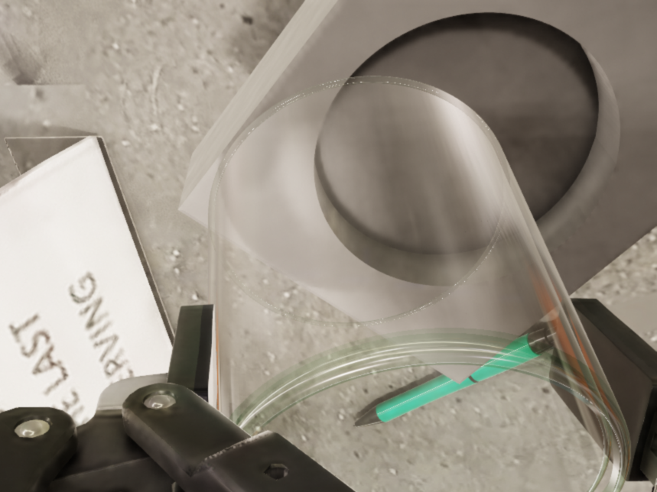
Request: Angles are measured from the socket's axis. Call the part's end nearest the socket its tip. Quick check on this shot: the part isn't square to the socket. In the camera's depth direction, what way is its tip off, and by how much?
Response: Toward the camera, 4.9°

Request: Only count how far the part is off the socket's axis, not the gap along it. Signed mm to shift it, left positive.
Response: -31.2 mm

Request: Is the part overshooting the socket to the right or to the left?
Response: left

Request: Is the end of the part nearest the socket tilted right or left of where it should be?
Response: left
